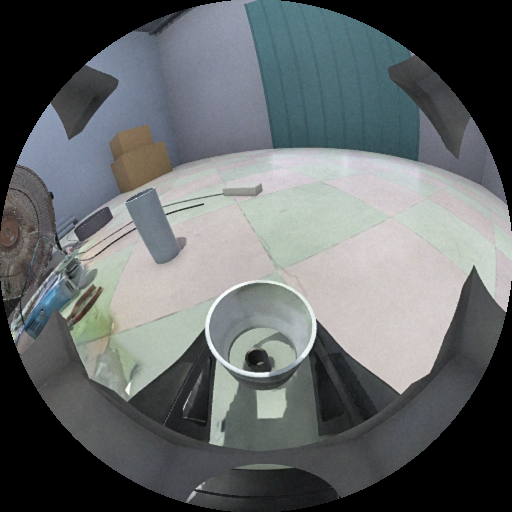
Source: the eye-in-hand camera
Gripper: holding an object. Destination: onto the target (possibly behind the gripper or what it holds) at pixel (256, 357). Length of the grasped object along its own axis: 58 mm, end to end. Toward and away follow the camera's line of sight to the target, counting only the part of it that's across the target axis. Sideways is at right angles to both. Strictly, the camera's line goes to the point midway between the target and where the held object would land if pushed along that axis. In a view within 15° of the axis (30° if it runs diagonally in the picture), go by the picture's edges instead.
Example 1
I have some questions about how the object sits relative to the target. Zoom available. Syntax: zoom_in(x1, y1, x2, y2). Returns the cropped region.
zoom_in(220, 280, 330, 390)
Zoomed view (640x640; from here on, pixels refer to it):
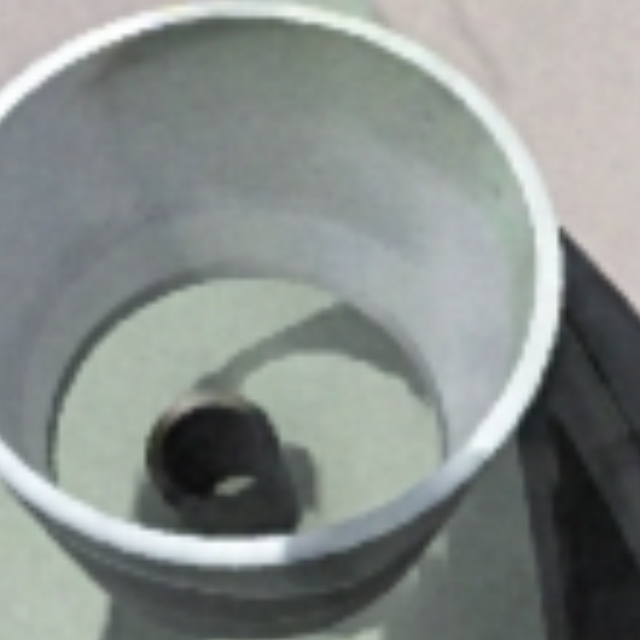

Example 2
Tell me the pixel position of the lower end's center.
(247, 445)

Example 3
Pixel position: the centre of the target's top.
(211, 449)

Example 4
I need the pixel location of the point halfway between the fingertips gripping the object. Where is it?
(242, 284)

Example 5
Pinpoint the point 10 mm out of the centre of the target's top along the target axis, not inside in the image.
(199, 425)

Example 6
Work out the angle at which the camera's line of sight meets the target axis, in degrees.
21°

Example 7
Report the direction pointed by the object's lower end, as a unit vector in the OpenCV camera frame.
[0.05, 0.76, 0.65]

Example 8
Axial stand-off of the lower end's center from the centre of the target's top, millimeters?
3.3 mm

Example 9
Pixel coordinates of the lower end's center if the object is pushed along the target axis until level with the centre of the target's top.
(250, 452)

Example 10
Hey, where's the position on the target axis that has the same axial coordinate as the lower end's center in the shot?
(207, 442)

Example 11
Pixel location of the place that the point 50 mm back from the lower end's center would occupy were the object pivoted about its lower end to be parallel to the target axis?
(177, 270)

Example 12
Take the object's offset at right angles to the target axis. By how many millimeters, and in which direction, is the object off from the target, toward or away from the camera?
2.6 mm toward the camera

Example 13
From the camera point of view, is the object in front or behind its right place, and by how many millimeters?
In front, 2.6 mm

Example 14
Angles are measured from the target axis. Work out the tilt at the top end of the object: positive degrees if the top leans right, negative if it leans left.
+5°

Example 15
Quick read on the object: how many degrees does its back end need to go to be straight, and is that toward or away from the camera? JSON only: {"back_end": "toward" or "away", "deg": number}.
{"back_end": "away", "deg": 4}
